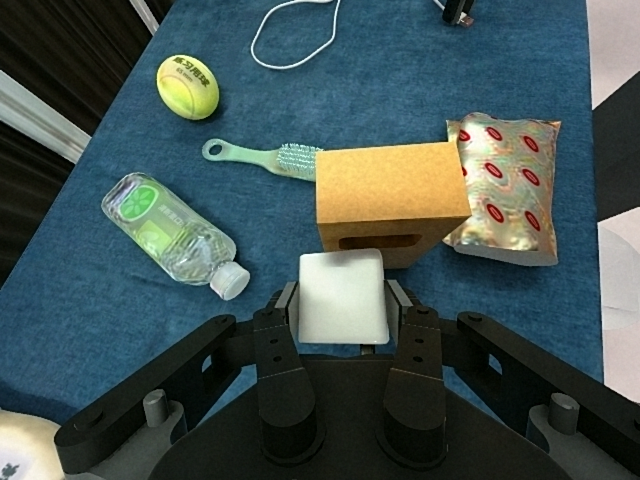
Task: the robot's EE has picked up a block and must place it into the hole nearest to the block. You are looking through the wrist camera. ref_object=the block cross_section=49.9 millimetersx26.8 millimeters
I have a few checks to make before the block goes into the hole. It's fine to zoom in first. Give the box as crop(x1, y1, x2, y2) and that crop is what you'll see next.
crop(190, 140, 500, 450)
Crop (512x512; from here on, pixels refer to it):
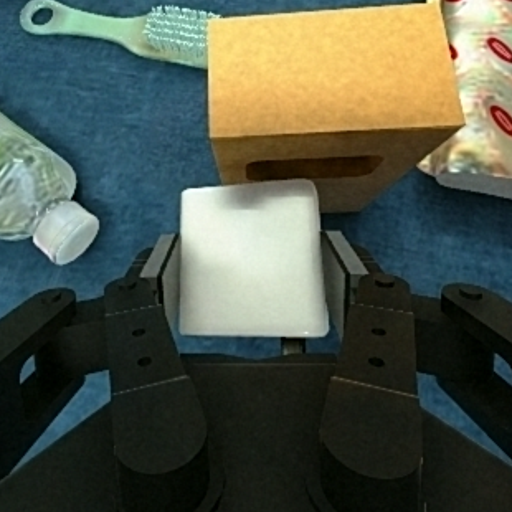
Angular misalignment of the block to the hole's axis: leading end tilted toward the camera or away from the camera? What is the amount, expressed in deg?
0°
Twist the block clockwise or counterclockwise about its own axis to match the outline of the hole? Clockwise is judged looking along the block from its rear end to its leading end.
clockwise
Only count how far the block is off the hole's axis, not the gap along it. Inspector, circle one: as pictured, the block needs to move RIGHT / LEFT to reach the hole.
Right
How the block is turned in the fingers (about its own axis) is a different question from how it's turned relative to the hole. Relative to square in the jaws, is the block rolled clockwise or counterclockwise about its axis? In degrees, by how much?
counterclockwise, 14°
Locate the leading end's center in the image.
[249, 191]
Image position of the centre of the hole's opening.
[310, 169]
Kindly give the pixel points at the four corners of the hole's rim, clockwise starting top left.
[244, 161], [388, 154], [368, 176], [246, 181]
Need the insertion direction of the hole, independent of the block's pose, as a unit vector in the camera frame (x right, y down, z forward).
[-0.02, -0.95, 0.31]
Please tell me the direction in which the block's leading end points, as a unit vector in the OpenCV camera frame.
[-0.01, -0.95, 0.30]
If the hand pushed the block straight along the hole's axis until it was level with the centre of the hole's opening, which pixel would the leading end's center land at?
[248, 171]
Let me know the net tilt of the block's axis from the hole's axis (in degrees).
1°
